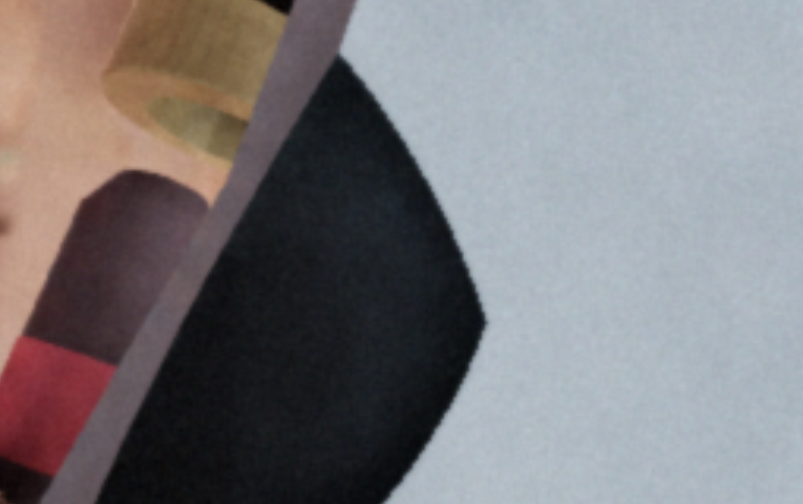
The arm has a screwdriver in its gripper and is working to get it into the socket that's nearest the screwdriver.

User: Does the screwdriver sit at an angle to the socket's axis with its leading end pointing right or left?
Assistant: left
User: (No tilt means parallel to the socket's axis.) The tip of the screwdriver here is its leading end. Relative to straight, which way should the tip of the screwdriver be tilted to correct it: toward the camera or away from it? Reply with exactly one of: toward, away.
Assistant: toward
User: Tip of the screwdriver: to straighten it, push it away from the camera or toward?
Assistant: Toward
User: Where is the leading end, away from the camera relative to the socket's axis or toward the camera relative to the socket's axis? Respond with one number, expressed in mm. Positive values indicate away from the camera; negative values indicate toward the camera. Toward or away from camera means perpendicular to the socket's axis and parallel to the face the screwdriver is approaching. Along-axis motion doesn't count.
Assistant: -1.9
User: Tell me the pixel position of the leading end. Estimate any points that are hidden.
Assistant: [163, 190]
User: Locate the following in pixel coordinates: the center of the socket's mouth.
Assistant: [221, 136]
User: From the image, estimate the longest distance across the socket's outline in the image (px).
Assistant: 166 px
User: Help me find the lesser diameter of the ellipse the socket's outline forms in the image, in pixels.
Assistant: 45 px
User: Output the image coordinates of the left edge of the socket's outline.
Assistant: [144, 104]
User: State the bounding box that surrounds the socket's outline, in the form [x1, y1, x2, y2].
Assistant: [144, 96, 298, 172]
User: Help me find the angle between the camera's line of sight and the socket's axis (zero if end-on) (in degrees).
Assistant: 75°
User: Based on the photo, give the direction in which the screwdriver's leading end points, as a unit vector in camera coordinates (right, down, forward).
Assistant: [0.32, -0.92, 0.23]
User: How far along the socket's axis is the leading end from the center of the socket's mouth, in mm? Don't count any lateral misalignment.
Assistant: 12.7 mm
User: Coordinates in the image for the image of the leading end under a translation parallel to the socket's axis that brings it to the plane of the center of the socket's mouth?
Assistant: [192, 121]
